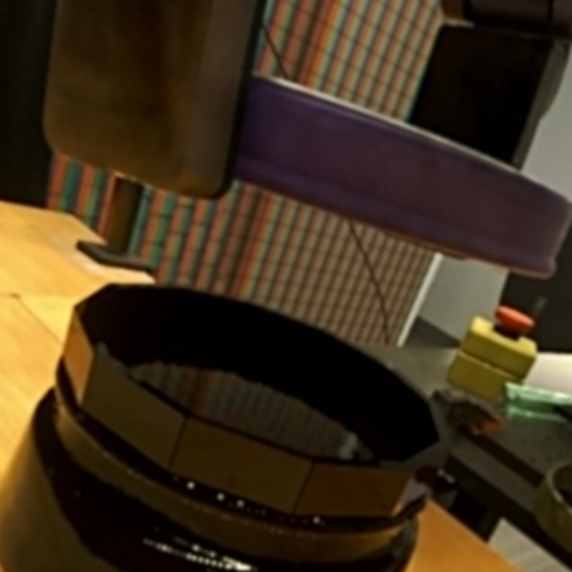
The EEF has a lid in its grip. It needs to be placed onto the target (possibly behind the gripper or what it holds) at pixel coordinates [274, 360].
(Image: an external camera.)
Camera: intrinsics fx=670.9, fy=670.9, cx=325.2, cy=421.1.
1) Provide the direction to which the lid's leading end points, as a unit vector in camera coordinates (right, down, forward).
[-0.31, 0.89, 0.34]
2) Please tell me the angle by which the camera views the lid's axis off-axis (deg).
87
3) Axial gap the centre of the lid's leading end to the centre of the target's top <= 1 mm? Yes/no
No
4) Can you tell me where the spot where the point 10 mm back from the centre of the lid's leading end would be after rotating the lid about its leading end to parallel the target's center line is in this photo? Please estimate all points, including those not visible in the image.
[353, 126]
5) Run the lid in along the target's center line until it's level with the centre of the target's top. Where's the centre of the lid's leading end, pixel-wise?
[268, 353]
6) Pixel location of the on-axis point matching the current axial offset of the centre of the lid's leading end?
[334, 201]
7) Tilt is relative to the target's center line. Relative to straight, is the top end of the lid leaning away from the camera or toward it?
It leans 3 degrees away from the camera.
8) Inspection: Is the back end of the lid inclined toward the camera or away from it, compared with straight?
The back end is inclined 3° away from the camera.
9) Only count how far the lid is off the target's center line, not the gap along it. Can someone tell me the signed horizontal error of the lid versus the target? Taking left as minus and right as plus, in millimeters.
-1 mm
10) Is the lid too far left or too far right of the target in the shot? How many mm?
Left, 1 mm
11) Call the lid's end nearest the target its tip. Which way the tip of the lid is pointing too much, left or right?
It points too much to the right.
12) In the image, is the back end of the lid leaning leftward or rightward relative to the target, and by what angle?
Leftward, 3°
